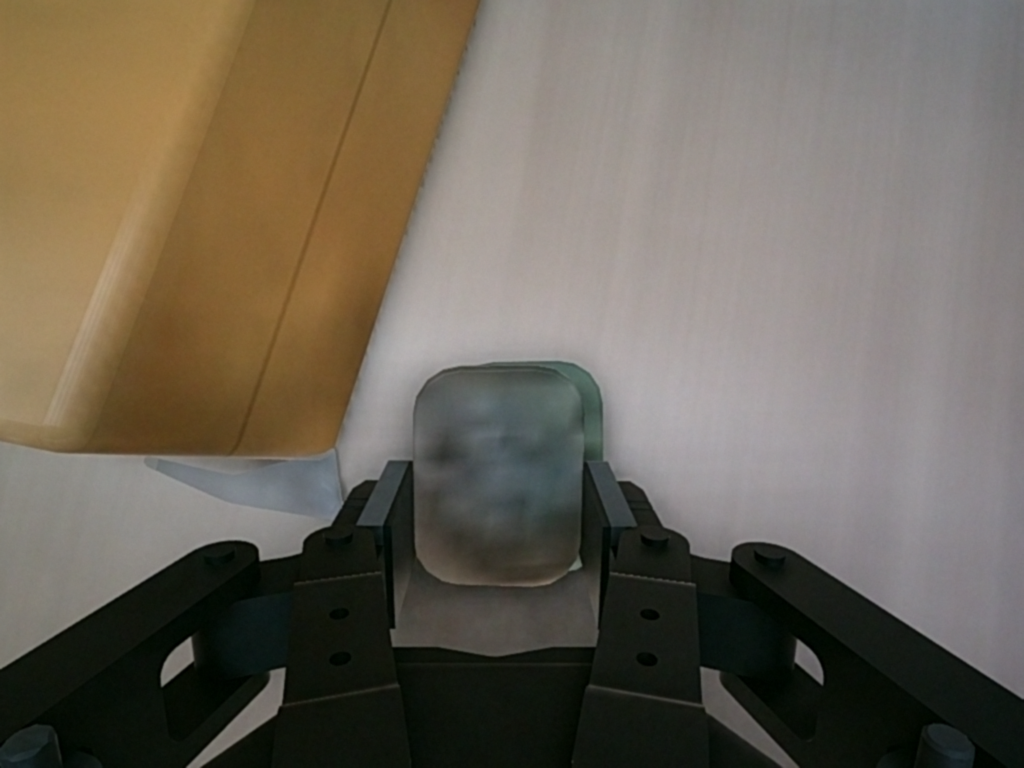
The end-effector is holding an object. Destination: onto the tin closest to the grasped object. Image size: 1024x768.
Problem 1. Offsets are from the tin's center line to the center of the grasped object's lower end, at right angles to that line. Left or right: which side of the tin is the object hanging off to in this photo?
left
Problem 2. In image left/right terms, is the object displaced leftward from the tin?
Yes
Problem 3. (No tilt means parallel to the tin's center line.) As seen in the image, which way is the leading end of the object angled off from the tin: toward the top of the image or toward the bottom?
top
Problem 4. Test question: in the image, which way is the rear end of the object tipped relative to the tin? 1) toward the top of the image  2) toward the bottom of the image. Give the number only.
2
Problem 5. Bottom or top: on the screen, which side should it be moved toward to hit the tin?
top
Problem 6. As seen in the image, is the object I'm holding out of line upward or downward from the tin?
downward
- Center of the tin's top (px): (526, 464)
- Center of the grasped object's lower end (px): (497, 475)
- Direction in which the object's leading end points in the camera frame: [-0.01, -0.19, 0.98]
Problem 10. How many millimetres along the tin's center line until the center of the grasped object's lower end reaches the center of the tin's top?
Can't tell exactly when looking along the axis: about 0 to 15 mm. A side view would settle it.
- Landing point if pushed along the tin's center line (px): (497, 474)
